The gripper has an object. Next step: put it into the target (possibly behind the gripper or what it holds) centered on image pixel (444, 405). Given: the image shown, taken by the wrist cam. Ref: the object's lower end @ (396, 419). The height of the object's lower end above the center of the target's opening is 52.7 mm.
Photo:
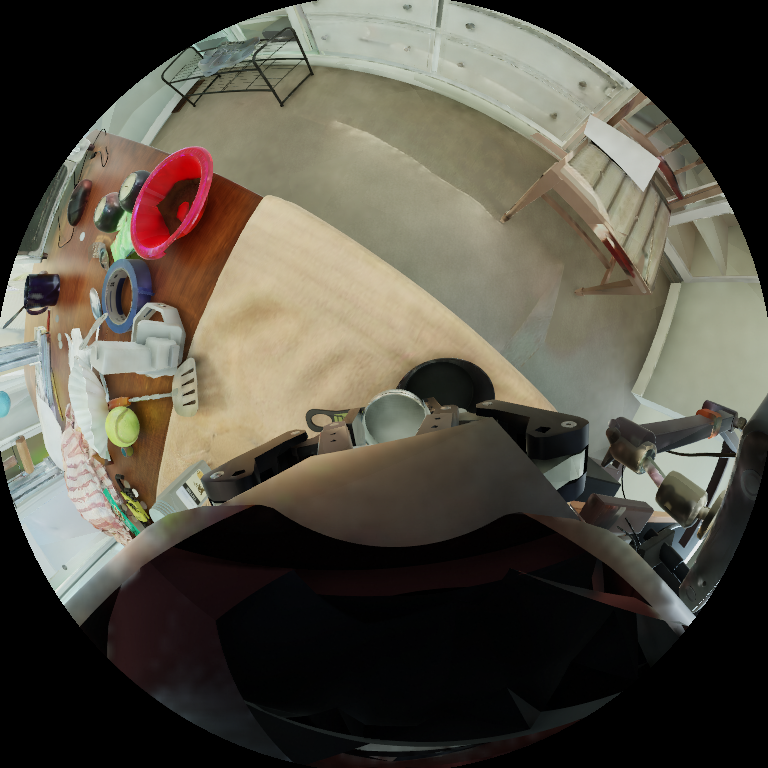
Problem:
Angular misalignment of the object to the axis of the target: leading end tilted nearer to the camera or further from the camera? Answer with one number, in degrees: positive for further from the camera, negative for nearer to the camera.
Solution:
-1
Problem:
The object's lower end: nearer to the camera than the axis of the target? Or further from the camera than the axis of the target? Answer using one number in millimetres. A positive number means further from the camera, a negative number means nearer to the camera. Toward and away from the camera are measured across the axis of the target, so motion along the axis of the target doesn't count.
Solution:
-18
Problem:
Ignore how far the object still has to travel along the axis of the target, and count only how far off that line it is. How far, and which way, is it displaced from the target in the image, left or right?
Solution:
37 mm left
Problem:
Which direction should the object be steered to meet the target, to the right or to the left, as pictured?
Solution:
It should be steered to the right.
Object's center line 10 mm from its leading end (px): (395, 425)
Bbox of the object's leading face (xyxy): [364, 388, 428, 447]
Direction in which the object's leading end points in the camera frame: [0.06, -0.25, 0.97]
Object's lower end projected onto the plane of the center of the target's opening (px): (397, 397)
